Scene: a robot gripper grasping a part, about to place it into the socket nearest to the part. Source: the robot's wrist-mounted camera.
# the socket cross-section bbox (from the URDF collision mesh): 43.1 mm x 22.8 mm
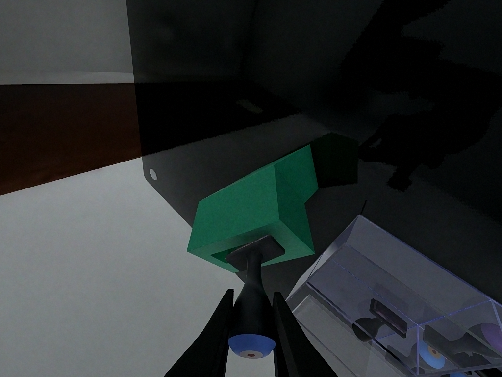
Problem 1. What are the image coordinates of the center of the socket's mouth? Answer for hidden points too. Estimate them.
[237, 254]
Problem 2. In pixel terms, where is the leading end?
[254, 246]
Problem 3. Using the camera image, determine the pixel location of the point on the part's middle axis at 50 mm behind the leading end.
[252, 328]
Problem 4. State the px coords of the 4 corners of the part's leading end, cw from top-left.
[231, 250], [269, 232], [279, 242], [241, 259]
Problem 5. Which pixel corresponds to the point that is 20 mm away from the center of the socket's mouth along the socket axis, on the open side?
[236, 279]
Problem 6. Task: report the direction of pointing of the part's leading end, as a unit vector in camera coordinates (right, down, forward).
[0.04, -0.56, 0.83]
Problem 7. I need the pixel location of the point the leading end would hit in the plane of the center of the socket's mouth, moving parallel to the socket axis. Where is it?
[254, 239]
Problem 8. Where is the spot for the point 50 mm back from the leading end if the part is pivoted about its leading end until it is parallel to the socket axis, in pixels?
[254, 334]
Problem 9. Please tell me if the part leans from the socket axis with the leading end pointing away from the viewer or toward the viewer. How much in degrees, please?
away, 14 deg
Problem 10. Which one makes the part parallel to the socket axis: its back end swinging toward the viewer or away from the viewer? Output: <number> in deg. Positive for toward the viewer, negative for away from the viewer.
-14
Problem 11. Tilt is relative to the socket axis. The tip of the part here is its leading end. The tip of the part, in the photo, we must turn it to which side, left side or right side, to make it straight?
left
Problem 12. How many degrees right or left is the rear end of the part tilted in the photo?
2° left.
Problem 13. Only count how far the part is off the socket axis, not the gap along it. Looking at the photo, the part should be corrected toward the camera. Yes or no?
No
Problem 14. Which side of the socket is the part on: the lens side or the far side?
the lens side
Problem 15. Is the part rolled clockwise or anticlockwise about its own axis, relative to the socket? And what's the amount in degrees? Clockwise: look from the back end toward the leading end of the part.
anticlockwise, 3 deg
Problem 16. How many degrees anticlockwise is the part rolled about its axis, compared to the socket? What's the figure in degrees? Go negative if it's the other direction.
+3
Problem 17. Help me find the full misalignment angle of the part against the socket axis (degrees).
14 deg
